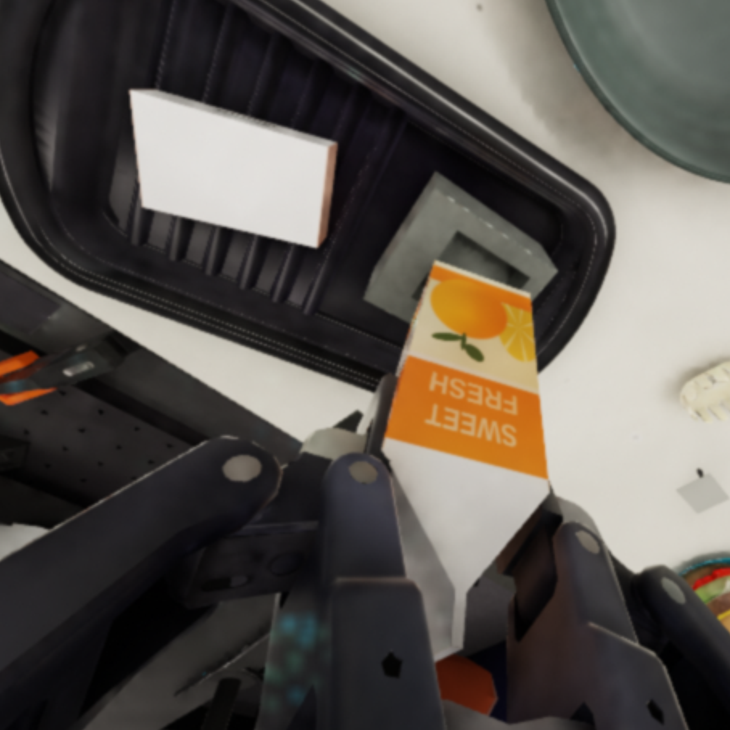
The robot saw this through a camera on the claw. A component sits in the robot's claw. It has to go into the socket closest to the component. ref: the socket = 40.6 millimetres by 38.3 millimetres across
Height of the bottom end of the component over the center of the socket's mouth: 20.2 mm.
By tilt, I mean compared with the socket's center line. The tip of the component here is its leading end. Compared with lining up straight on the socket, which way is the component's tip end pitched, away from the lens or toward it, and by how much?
Toward the lens, 8°

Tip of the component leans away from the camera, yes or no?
No

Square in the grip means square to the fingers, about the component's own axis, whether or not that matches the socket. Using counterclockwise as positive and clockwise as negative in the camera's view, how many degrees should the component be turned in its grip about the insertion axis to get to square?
-7°

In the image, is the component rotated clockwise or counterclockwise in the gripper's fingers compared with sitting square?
counterclockwise

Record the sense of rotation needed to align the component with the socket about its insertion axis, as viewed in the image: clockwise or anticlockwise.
clockwise

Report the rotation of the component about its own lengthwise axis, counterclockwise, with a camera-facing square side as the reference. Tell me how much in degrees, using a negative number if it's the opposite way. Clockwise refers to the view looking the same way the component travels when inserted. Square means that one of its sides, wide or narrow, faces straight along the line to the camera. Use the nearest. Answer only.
-15

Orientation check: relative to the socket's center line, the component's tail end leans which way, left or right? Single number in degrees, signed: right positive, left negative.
-9

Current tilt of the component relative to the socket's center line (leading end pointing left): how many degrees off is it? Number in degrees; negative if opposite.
-9

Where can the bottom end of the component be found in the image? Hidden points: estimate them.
(467, 311)

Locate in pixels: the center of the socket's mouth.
(470, 287)

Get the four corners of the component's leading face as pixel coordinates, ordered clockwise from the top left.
(434, 259), (530, 293), (494, 353), (409, 326)

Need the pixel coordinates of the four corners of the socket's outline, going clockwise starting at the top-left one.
(457, 230), (530, 277), (481, 336), (410, 297)

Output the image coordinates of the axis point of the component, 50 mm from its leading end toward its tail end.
(454, 416)

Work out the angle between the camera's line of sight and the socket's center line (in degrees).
28°

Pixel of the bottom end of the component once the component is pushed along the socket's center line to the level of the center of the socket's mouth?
(464, 288)
